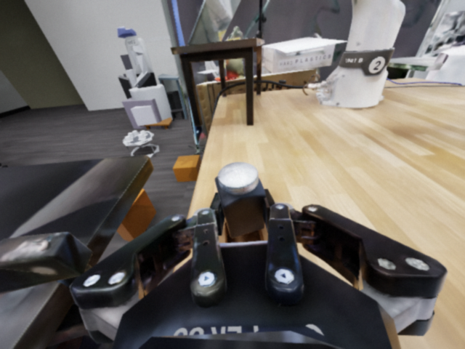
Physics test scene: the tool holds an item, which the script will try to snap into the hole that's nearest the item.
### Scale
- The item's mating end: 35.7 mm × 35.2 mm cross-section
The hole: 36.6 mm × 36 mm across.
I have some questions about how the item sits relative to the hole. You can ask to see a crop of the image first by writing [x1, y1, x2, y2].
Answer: [150, 140, 320, 310]
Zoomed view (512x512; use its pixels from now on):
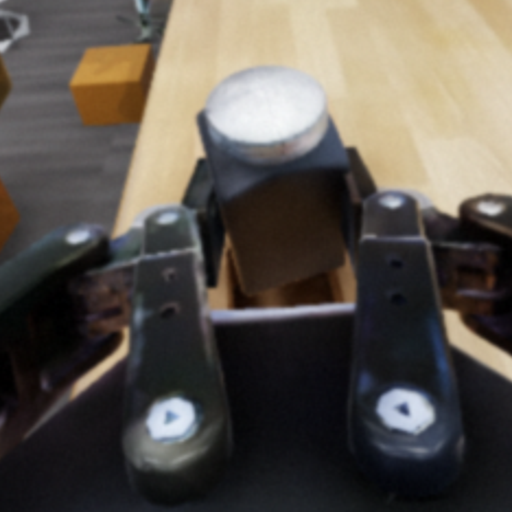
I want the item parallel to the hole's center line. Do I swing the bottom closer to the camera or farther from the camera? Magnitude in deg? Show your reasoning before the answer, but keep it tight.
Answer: If it were straight, the item would be seen about 38° from end-on
It's seen about 31° from end-on
Its top leans 38 - 31 = 7° closer to the camera, so its bottom points farther from the camera
Final answer: closer, 7 degrees
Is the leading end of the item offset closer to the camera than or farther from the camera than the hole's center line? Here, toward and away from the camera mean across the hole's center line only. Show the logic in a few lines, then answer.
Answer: Bottom at [280, 236], hole at [283, 288]
Gap along the axis ≈ 3.5 mm
Pushed straight in, it lands at [280, 242]
Its miss has a component of 45.7 px farther from the camera
Scale that way ≈ 2.56 px/mm
Offset = 45.7 / 2.56 = 17.9 mm
Final answer: farther
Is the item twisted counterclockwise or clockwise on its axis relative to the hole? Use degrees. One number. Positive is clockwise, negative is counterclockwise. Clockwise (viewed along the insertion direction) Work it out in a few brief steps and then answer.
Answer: Across its bottom, its midline runs from [230, 251] to [328, 221]
Matched to the hole, that would run from [229, 242] to [331, 229]
So it's rolled about 11° counterclockwise
Final answer: -11
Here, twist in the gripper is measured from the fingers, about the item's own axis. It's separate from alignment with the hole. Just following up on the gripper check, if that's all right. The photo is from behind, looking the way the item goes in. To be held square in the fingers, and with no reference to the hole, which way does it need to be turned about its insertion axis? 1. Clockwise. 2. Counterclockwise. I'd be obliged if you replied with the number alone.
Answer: 1
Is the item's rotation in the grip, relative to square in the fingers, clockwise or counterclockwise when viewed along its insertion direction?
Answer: Counterclockwise
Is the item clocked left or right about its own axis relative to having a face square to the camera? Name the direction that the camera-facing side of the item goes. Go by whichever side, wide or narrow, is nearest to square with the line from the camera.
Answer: right
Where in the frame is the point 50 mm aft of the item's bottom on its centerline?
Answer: [271, 140]
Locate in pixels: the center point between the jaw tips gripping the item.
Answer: [278, 180]
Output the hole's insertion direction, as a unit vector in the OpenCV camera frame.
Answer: [0.09, 0.80, 0.60]
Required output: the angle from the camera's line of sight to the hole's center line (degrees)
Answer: 33 degrees
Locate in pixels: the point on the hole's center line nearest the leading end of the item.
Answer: [282, 281]
